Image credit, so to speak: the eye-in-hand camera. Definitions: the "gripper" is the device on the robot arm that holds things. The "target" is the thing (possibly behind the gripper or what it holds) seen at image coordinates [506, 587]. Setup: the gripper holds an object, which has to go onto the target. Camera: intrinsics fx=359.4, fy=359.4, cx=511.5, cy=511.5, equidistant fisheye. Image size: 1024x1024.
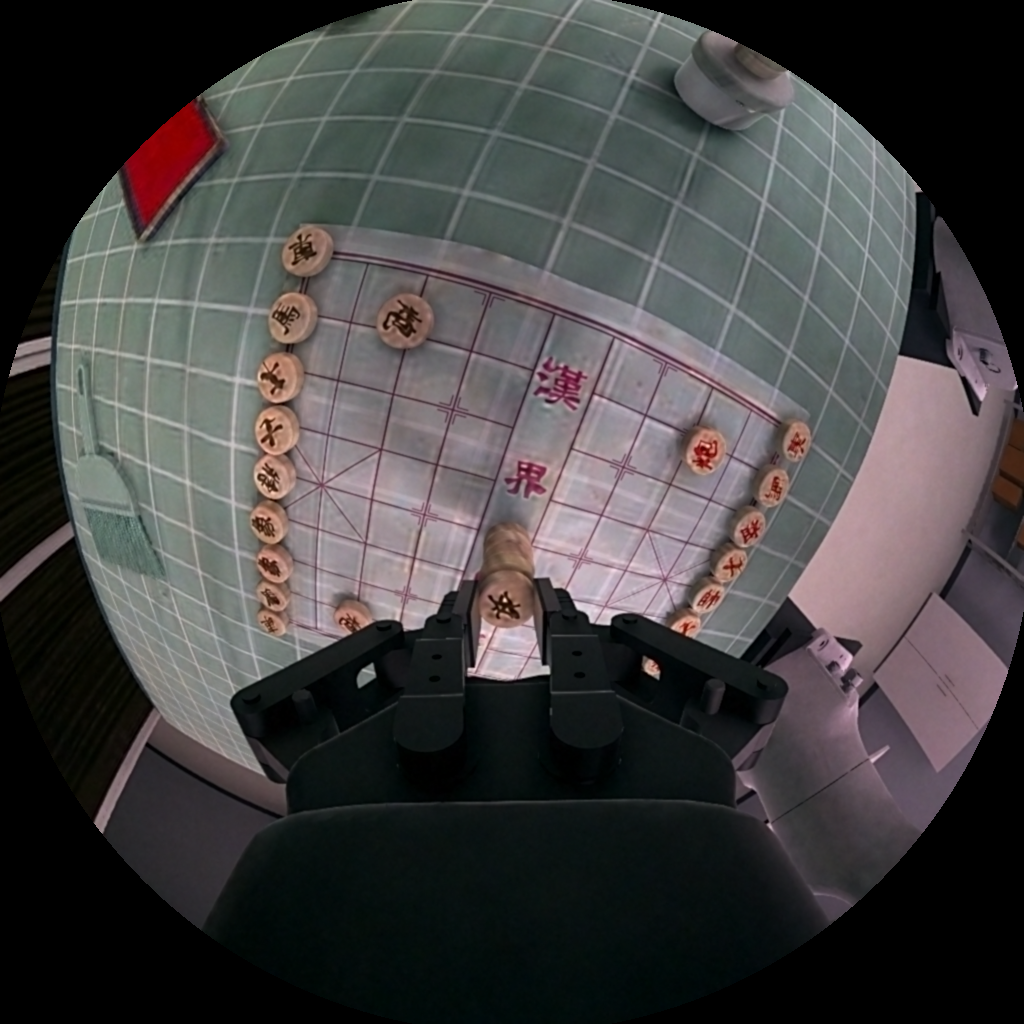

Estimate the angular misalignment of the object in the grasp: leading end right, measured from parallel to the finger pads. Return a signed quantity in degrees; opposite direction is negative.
0

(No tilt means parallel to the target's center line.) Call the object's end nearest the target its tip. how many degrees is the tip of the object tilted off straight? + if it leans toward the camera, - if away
-8°

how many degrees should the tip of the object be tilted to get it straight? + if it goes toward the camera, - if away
+8°

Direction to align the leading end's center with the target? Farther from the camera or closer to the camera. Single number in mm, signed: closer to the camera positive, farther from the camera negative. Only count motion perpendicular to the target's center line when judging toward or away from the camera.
2

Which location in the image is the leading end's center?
[506, 593]

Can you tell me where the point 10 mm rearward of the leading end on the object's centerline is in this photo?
[507, 606]

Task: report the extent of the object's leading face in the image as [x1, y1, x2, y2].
[478, 569, 534, 616]

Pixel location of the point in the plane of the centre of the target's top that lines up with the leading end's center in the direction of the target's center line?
[506, 590]

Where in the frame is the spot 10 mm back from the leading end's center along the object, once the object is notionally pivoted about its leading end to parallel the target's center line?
[506, 608]
